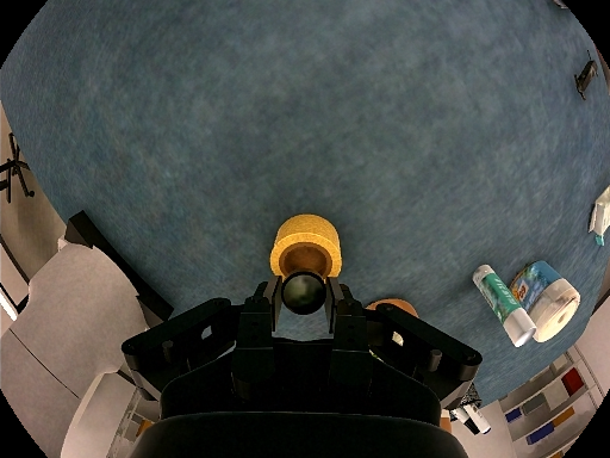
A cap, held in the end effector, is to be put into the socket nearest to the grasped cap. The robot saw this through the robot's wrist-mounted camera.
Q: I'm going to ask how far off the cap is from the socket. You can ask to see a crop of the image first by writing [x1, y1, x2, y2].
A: [240, 210, 360, 330]
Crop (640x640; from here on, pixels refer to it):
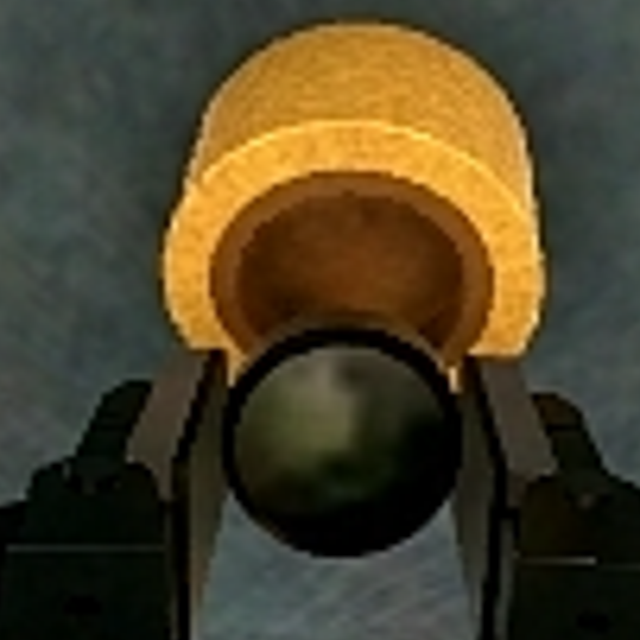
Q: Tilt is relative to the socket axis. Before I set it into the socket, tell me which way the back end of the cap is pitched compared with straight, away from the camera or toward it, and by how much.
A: Toward the camera by 27°
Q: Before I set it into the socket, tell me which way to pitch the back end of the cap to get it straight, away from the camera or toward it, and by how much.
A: Away from the camera by 27°
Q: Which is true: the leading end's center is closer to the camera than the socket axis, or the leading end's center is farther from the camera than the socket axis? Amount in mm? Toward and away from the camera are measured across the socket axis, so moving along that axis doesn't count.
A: farther, 9 mm
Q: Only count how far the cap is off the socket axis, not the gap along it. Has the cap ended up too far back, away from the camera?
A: Yes
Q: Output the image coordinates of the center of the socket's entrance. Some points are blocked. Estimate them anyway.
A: (351, 290)
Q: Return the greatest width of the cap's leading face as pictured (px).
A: 227 px
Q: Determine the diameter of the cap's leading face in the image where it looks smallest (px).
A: 216 px
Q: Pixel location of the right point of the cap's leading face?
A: (456, 425)
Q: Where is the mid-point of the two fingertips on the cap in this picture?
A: (340, 443)
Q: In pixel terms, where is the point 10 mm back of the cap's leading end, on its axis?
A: (339, 436)
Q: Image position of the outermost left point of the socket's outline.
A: (235, 279)
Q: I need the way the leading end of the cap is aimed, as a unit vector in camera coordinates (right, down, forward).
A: [0.02, -0.01, 1.00]
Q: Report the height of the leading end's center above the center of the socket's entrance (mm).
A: 16 mm
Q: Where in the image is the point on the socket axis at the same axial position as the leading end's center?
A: (344, 363)
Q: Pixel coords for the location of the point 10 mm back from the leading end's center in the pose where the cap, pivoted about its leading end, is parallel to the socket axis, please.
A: (337, 468)
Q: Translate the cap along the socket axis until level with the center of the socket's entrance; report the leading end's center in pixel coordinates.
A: (348, 342)
